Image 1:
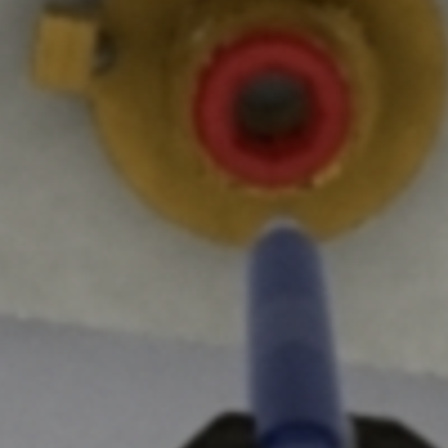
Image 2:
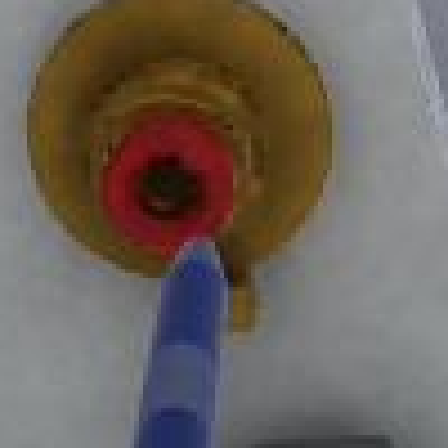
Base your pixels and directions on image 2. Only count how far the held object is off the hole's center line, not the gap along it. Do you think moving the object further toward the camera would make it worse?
Yes
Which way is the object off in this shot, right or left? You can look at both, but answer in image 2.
It's off to the right.
